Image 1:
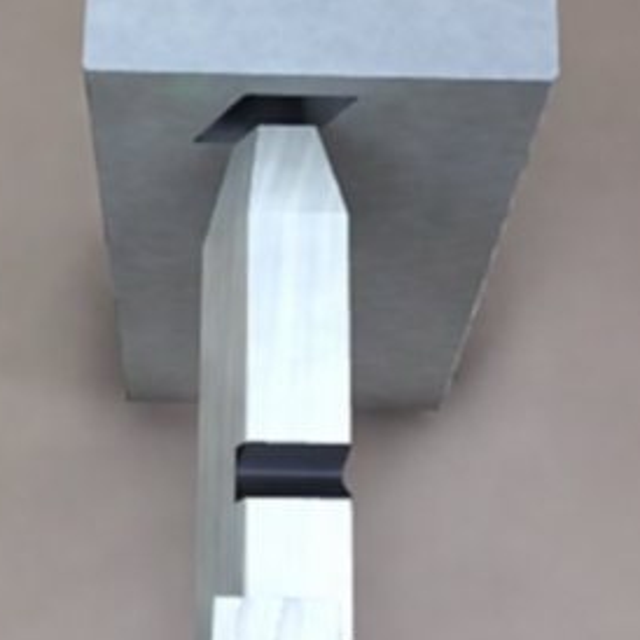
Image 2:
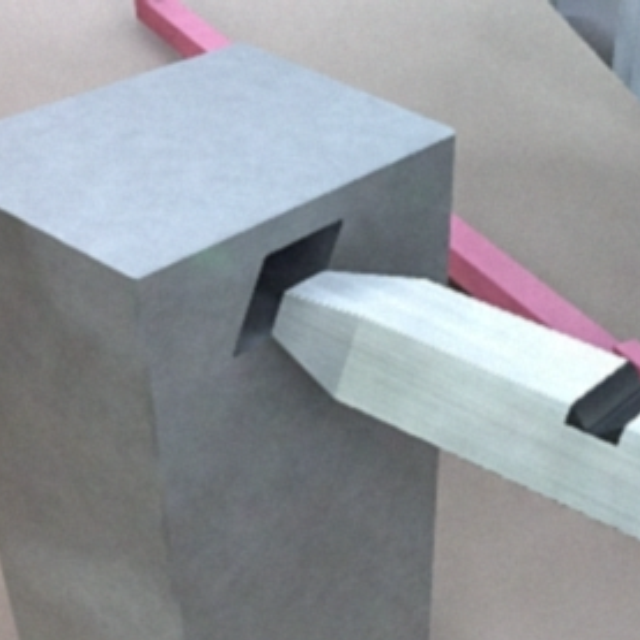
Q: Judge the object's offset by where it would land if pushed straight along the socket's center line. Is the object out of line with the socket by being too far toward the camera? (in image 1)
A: No

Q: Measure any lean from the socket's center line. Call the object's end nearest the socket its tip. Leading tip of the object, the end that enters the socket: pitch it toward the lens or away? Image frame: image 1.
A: Toward the lens

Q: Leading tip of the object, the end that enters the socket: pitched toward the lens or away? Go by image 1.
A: Away

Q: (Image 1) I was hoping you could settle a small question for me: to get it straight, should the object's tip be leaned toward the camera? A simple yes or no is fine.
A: Yes
